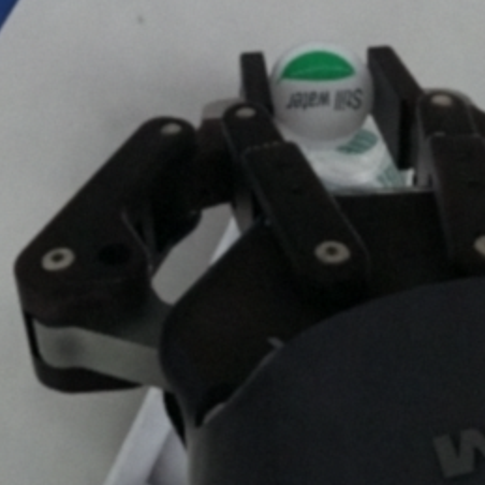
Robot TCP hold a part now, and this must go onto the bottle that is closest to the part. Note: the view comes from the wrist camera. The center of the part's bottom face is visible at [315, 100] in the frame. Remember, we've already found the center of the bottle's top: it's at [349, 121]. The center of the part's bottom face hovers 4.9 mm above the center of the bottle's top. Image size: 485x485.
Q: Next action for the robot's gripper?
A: Swing the part's top 7° left and 6° away from the camera, pivoting on its lower end. Shift the part 11.0 mm right and 4.2 mm towards the camera. Then guide it straight on.
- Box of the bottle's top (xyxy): [309, 84, 390, 160]
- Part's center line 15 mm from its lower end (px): [321, 88]
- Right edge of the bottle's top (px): [390, 125]
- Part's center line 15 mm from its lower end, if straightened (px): [315, 82]
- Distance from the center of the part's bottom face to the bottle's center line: 11.8 mm
